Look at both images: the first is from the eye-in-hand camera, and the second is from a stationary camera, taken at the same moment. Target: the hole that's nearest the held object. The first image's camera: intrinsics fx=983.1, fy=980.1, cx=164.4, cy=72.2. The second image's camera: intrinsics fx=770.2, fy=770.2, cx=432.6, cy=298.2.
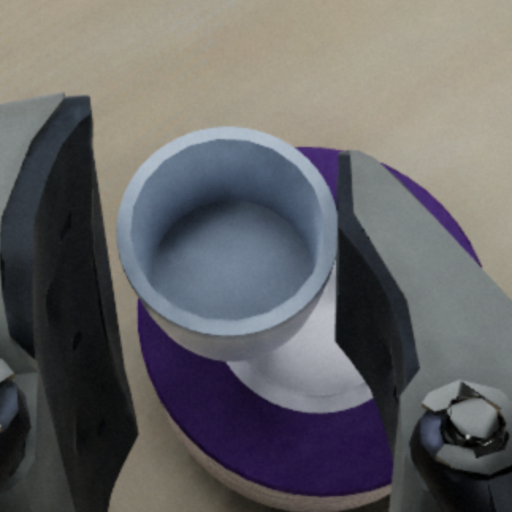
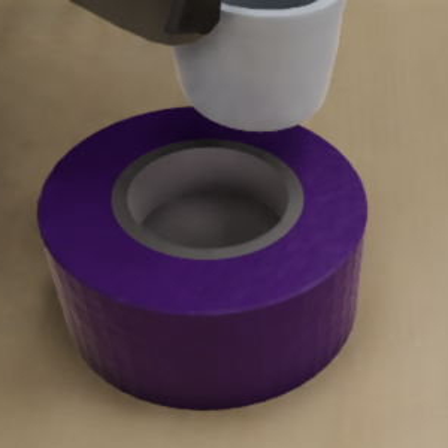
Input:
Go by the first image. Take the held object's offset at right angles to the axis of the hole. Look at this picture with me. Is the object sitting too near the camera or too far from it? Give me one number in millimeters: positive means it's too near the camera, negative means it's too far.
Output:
+1.5 mm

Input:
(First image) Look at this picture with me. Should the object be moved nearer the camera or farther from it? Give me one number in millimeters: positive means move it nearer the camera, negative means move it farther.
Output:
-1.5 mm

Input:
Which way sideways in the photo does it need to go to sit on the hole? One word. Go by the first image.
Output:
right

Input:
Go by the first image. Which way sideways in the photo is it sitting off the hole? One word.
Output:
left

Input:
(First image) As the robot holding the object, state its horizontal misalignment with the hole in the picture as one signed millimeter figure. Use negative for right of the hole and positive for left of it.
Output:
+12.8 mm
